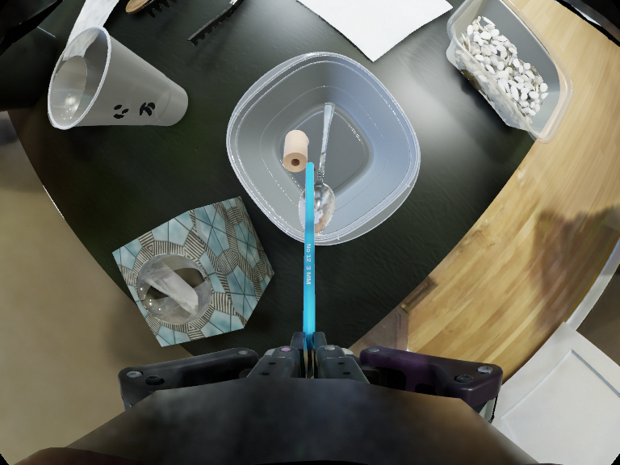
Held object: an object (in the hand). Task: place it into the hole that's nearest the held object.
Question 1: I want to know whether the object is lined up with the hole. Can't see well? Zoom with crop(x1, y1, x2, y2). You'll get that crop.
crop(240, 110, 340, 210)
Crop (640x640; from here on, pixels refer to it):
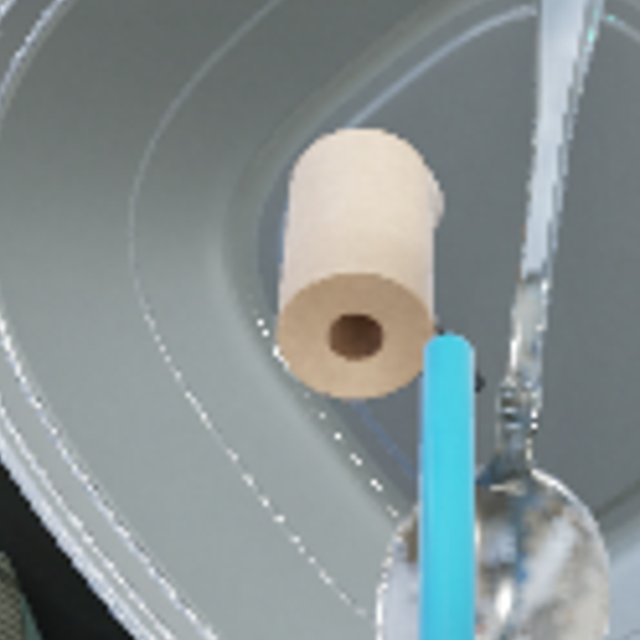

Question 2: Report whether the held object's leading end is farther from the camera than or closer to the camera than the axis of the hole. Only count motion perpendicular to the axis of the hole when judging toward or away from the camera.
closer

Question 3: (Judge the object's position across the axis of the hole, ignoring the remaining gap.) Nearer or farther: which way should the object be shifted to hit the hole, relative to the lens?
Farther

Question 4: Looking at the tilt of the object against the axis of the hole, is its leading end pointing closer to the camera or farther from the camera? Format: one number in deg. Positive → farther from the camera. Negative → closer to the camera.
-5

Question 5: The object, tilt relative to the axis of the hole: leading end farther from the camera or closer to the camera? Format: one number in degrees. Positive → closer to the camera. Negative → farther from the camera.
5
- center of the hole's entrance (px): (355, 337)
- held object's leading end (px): (448, 350)
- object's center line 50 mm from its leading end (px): (447, 613)
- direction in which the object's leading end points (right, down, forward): [0.00, -0.82, 0.57]
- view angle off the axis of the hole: 34 degrees
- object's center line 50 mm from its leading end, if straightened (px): (458, 586)
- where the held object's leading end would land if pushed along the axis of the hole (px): (446, 318)
